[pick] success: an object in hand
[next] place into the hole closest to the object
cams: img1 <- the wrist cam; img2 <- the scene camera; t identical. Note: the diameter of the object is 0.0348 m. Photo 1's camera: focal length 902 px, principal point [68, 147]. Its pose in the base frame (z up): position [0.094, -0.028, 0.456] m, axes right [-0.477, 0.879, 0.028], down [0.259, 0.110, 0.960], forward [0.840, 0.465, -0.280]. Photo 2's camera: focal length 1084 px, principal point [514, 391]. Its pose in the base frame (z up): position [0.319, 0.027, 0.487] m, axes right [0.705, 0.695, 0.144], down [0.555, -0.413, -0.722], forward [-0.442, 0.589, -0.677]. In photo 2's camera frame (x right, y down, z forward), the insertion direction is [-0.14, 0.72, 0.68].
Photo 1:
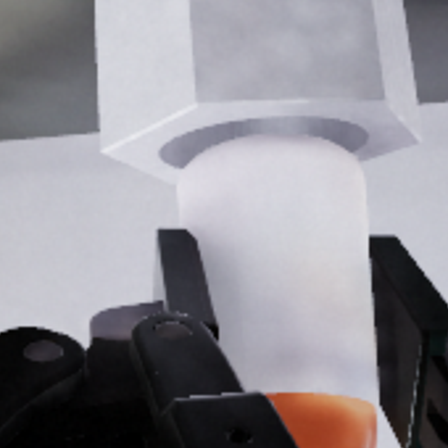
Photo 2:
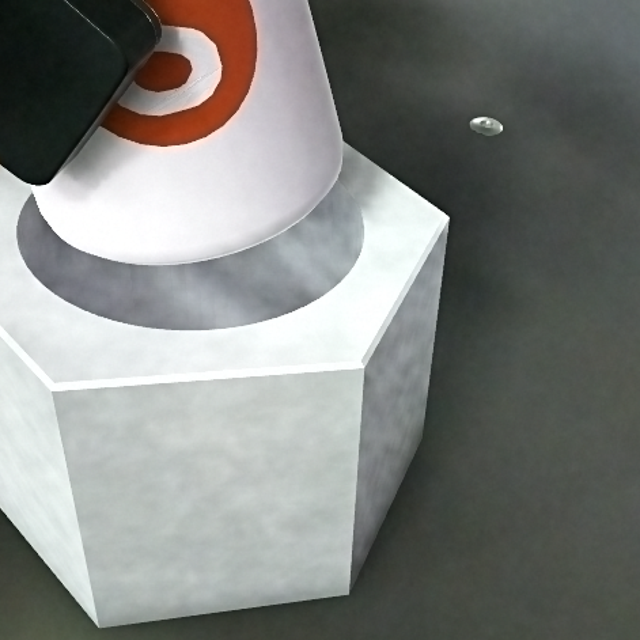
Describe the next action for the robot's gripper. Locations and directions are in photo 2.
Swing the object's rear end 11° to the right and 3° nearer to the camera, pivoting on its leading end. Then slide it straight in.
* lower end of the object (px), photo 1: [267, 170]
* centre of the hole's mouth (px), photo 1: [261, 148]
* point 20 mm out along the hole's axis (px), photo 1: [270, 250]
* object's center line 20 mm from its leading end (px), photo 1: [275, 268]
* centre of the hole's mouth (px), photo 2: [197, 222]
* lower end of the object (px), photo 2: [200, 188]
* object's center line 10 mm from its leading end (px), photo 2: [177, 111]
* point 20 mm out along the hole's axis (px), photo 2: [186, 68]
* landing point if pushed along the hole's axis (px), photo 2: [202, 219]
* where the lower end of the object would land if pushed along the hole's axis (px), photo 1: [265, 148]
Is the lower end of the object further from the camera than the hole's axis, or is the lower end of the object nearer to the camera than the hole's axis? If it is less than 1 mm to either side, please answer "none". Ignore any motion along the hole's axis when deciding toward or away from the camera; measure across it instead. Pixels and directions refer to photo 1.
none
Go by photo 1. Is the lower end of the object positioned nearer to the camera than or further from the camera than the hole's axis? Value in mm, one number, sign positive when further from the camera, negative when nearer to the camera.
0.4
